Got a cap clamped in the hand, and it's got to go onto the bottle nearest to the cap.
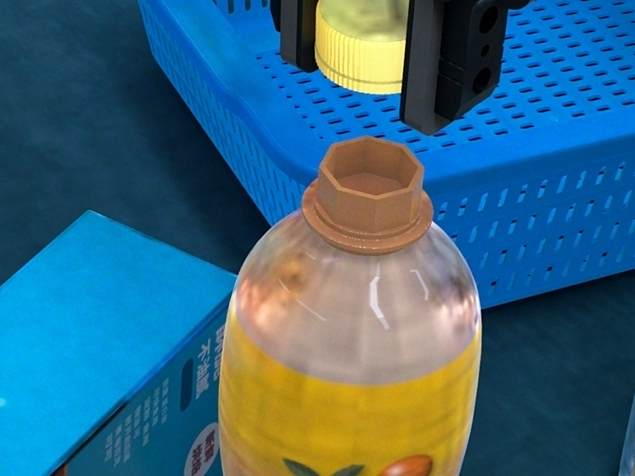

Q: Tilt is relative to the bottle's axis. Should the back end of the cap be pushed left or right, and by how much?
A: Right, 4°
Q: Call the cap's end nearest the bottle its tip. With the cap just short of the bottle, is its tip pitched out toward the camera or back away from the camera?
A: Back away from the camera
